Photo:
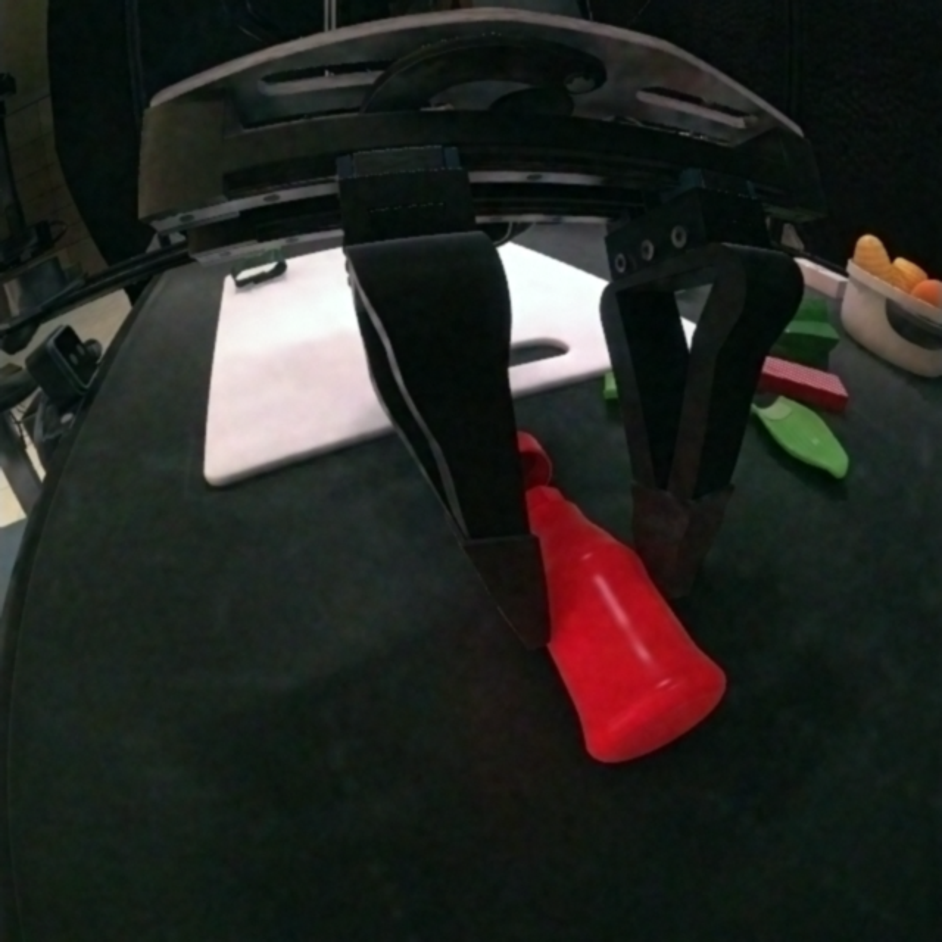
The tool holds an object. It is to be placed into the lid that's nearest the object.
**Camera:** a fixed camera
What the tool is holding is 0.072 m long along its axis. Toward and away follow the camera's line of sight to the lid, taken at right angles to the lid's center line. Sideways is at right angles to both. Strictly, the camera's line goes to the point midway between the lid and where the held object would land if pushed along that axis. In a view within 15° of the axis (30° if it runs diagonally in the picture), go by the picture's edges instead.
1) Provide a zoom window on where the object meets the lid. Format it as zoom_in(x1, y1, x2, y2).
zoom_in(440, 400, 710, 670)
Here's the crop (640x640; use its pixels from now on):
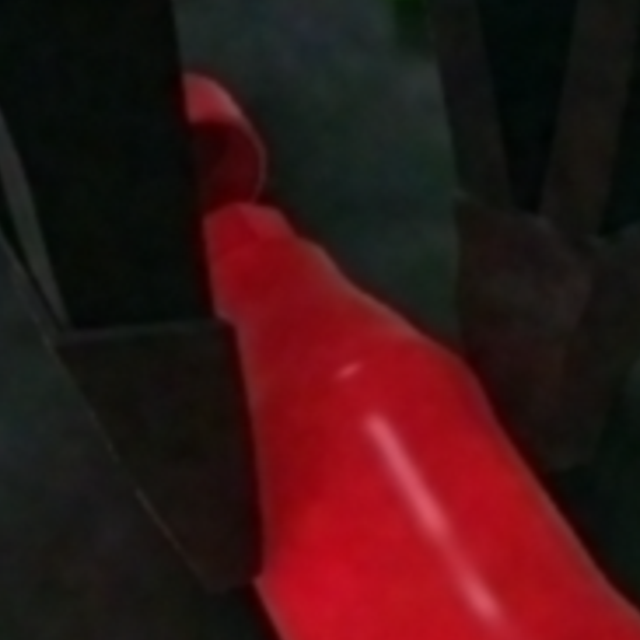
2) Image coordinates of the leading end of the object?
x=230, y=254
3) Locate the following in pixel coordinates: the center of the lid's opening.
x=193, y=182
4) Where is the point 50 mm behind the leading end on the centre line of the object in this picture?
x=425, y=586
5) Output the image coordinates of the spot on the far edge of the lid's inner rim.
x=220, y=227
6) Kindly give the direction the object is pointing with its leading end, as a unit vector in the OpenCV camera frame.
[-0.26, -0.54, 0.80]
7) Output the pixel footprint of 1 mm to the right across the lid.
7.8
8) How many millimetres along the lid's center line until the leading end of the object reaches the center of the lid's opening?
13 mm
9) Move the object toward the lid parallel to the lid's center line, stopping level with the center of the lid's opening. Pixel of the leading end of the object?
x=195, y=196
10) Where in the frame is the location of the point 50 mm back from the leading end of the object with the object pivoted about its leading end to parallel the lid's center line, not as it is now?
x=418, y=579
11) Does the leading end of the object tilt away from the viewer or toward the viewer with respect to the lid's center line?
toward
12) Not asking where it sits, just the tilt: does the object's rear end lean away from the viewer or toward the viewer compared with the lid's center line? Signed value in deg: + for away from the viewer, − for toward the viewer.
2
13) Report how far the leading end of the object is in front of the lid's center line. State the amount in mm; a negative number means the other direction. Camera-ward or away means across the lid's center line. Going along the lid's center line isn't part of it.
-2
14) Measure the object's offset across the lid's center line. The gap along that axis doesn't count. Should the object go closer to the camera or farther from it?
Closer
